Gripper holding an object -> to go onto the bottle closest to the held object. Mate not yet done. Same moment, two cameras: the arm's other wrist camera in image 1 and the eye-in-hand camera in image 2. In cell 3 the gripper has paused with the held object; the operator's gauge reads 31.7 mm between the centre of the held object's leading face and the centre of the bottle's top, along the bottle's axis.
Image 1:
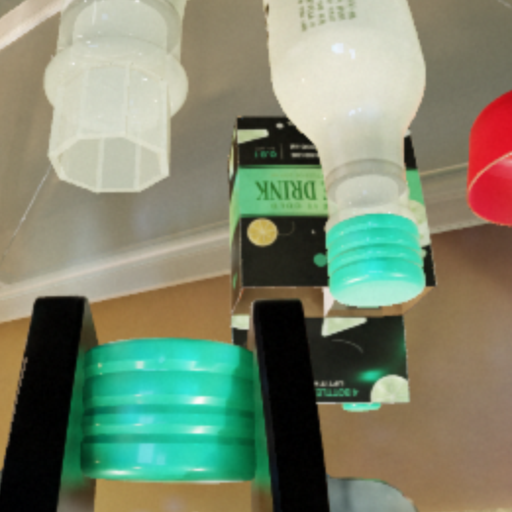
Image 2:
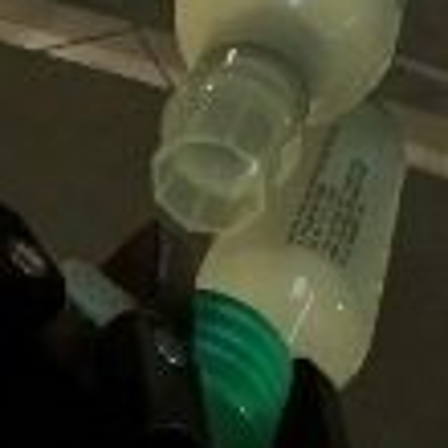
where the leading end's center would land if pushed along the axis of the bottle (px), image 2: (252, 230)
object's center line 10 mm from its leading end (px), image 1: (170, 426)
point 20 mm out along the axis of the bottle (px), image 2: (175, 257)

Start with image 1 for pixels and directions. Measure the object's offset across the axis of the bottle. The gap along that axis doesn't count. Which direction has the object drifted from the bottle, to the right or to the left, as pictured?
It has drifted to the right.

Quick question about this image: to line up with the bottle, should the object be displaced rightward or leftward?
It should be displaced leftward.
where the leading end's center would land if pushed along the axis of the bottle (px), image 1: (175, 163)

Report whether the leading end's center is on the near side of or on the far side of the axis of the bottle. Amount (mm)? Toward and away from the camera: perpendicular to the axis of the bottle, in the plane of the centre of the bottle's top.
1 mm to the near side

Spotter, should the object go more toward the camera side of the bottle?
No
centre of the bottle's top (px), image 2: (208, 185)
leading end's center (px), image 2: (205, 354)
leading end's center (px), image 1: (171, 357)
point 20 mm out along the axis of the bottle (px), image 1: (102, 279)
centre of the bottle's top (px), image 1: (109, 164)
